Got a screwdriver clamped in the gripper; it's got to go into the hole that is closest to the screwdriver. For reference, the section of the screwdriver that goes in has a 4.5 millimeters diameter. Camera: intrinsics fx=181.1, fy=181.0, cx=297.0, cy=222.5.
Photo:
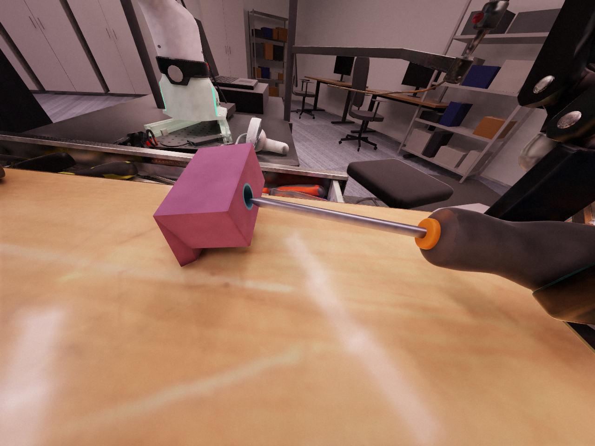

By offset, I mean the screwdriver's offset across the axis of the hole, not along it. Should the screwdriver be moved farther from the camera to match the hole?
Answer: Yes
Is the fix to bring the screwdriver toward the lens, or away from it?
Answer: Away from the lens, 2.6 mm.
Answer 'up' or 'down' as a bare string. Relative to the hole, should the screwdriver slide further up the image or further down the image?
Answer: up
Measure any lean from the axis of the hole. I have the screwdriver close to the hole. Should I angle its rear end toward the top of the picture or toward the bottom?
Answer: Top
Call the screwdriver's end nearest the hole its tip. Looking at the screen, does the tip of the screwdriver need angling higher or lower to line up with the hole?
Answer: Lower
